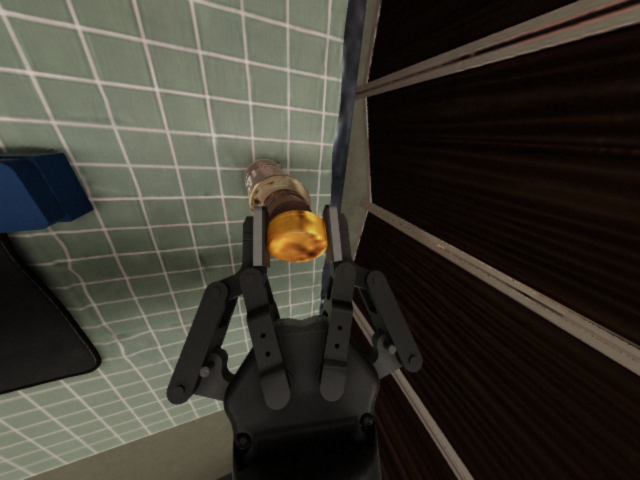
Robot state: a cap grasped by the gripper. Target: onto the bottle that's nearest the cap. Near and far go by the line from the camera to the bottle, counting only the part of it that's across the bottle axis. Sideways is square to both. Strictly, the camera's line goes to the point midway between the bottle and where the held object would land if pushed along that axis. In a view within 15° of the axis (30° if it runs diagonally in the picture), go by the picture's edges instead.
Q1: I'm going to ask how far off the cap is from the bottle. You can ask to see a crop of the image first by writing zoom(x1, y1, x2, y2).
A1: zoom(250, 190, 350, 290)
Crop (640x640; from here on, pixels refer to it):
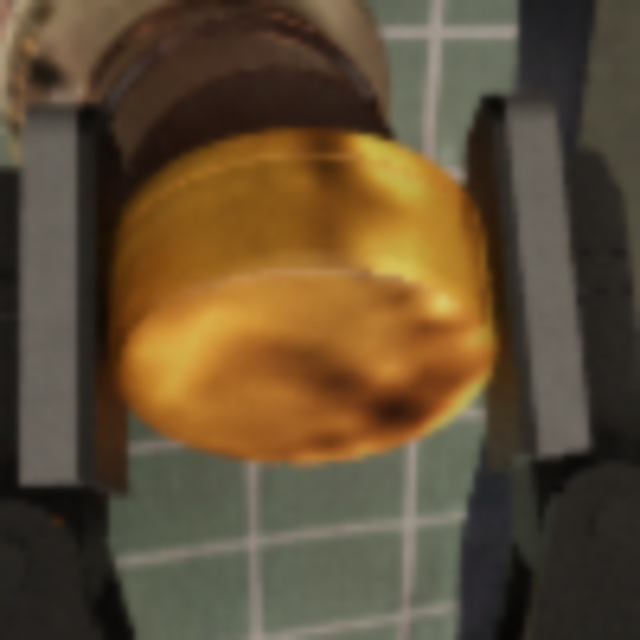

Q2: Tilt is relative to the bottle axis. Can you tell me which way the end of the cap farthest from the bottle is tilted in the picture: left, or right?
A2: Left

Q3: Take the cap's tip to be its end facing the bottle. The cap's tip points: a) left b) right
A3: b

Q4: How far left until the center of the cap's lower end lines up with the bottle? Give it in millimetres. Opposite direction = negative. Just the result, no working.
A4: 1

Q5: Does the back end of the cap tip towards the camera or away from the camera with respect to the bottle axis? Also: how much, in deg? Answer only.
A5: Away, 21.7°

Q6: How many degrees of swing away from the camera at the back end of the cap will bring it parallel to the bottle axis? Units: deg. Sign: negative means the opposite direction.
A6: -21.7

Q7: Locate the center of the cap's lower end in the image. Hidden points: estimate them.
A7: (301, 251)

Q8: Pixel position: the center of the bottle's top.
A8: (270, 210)

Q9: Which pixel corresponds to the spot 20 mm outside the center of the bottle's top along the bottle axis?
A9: (312, 283)

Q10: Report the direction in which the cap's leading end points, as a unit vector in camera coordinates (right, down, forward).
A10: [-0.11, -0.83, 0.55]

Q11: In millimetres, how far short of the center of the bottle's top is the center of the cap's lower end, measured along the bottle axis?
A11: 13 mm

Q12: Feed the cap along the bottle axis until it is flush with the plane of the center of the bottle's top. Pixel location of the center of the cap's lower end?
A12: (275, 208)

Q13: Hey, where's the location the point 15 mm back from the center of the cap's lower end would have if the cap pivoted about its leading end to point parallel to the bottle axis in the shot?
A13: (338, 313)
